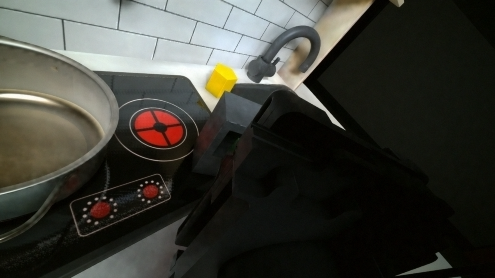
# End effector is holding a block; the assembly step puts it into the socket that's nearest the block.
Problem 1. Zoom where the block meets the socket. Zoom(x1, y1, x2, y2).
zoom(190, 80, 310, 200)
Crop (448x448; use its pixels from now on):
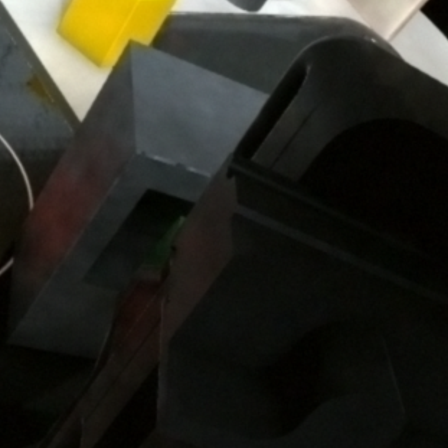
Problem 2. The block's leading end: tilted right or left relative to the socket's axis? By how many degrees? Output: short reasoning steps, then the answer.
Leading end at (193, 276)
10 mm back along its center line: (189, 310)
If it were straight, that would be at (197, 310)
The difference has a component of 8.0 px left
At about 4.13 px/mm, that's 8.0 / 4.13 = 1.9 mm
Its rear end leans asin(1.9 / 10) = 11° that way, so its leading end points right
Answer: right, 11 deg
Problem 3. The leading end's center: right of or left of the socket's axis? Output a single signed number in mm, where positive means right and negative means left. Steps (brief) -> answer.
Leading end at (193, 276), socket at (161, 251)
Gap along the axis ≈ 6.8 mm
Pushed straight in, it lands at (191, 255)
Its miss has a component of 29.7 px right
Scale that way ≈ 3.92 px/mm
Offset = 29.7 / 3.92 = 7.6 mm
Answer: 7.6
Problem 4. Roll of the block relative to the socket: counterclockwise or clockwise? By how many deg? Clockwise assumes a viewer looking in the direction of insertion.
counterclockwise, 3 deg
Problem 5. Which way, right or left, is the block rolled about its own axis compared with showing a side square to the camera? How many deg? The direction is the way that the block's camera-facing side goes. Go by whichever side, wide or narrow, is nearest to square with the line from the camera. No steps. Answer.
right, 22 deg
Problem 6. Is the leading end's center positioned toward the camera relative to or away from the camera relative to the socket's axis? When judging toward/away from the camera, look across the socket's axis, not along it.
away
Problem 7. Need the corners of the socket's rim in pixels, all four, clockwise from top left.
(147, 188), (248, 219), (172, 303), (79, 282)
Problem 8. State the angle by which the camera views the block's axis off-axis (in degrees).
54 deg
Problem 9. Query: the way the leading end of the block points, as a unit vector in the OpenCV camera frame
[0.09, -0.76, 0.65]
